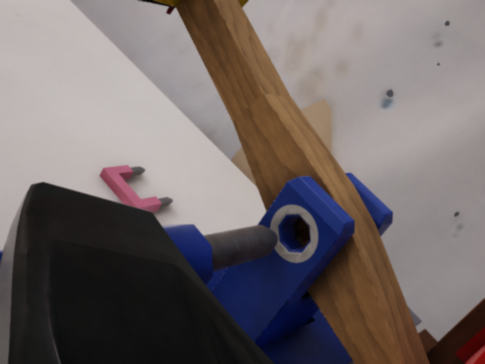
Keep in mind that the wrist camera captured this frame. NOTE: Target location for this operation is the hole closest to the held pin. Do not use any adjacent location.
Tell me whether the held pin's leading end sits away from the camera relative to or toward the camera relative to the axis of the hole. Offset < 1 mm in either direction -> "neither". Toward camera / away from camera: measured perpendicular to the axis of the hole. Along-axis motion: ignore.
Away
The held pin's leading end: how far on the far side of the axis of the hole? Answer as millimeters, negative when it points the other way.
3.8
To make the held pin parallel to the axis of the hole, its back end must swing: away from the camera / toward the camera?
Away
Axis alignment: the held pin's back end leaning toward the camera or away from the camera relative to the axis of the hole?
Toward
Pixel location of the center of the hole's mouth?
(293, 233)
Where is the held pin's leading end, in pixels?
(270, 238)
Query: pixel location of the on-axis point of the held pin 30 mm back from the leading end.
(197, 256)
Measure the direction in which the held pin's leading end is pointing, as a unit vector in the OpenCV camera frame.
[0.54, -0.03, 0.84]
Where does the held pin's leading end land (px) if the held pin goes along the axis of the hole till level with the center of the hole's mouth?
(282, 235)
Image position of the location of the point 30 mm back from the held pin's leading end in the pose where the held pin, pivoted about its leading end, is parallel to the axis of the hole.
(184, 259)
